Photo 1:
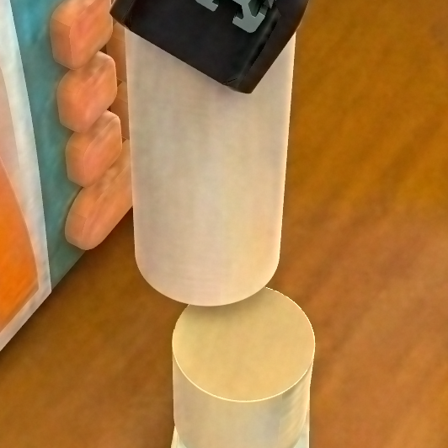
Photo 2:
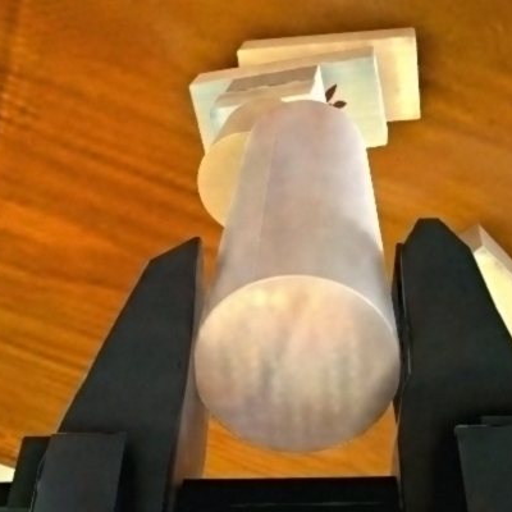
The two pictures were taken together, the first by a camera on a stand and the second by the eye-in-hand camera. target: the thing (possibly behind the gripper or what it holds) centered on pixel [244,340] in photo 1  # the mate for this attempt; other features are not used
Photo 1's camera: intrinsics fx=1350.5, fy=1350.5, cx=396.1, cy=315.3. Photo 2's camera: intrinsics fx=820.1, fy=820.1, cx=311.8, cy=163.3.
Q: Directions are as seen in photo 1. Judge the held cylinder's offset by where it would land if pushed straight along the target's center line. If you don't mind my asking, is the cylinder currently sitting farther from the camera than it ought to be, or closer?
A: farther

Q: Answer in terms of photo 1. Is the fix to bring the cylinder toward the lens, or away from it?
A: Toward the lens, 16 mm.

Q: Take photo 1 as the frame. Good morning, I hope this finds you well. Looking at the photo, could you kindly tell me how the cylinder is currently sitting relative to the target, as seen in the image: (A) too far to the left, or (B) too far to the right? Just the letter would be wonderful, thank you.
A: A

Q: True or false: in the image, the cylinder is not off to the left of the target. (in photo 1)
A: False

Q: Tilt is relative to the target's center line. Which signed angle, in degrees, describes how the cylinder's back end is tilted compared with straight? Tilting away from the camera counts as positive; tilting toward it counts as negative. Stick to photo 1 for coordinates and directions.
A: +5°

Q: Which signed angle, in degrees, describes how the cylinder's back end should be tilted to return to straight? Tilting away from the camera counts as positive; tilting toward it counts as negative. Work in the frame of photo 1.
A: -5°

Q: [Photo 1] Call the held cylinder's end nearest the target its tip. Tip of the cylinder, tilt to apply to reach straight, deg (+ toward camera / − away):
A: -5°
